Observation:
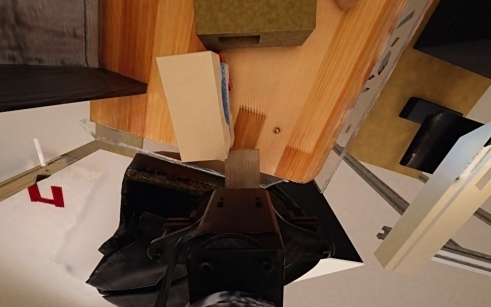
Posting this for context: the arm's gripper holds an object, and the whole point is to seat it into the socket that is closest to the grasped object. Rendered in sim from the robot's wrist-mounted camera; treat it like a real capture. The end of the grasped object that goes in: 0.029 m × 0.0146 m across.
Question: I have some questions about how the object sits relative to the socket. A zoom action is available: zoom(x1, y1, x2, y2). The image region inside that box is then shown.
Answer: zoom(90, 0, 340, 250)
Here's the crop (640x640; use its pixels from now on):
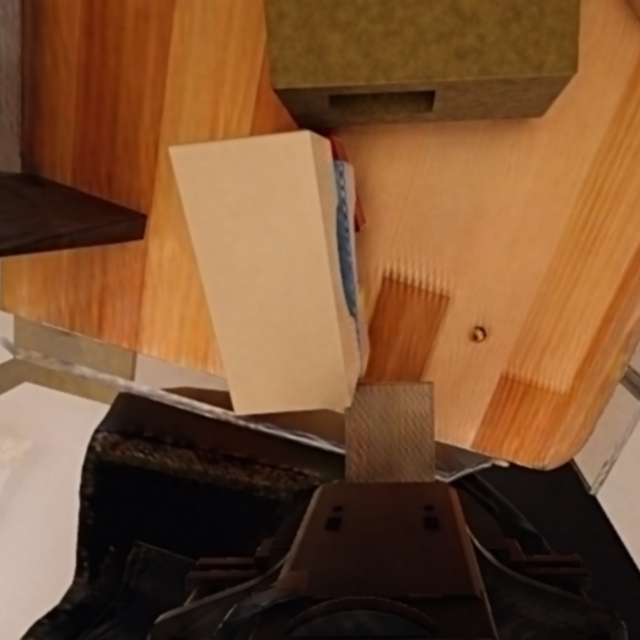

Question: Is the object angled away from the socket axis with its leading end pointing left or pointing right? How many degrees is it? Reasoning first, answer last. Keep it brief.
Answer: Leading end at [389, 382]
30 mm back along its center line: [391, 470]
If it were straight, that would be at [392, 466]
The difference has a component of 1.8 px left
At about 2.9 px/mm, that's 1.8 / 2.9 = 0.6 mm
Its back end leans asin(0.6 / 30) = 1° that way, so its leading end points right
So: 1° right

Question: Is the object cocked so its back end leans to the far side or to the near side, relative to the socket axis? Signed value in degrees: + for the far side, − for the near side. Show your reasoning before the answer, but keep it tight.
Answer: If it were straight, the object would be seen about 101° from end-on
It's seen about 91° from end-on
Its back end leans 101 - 91 = 10° to the near side, so its leading end points to the far side
So: -10

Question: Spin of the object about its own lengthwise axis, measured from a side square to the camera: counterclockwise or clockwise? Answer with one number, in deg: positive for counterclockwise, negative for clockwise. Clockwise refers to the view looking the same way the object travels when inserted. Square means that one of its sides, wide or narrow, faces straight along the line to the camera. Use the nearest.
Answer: 1

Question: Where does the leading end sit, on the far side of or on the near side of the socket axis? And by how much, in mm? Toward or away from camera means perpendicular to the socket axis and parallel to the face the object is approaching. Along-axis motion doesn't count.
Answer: 6.6 mm to the far side

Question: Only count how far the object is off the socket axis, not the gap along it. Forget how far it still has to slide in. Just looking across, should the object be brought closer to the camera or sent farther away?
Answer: closer

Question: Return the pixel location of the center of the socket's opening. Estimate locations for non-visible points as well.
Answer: [379, 104]

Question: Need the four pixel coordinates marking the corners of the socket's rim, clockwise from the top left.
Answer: [320, 95], [435, 90], [432, 112], [330, 116]

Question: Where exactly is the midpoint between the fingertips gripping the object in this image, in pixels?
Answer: [391, 512]

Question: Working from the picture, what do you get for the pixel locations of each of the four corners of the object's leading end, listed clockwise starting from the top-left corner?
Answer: [344, 383], [348, 382], [431, 381], [434, 382]

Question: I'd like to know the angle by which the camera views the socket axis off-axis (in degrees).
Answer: 71

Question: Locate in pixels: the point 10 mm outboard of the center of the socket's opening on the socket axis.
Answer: [380, 141]

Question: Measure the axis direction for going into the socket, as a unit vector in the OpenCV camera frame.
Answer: [-0.03, -0.98, -0.20]

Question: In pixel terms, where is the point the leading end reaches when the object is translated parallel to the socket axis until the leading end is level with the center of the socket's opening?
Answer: [379, 112]
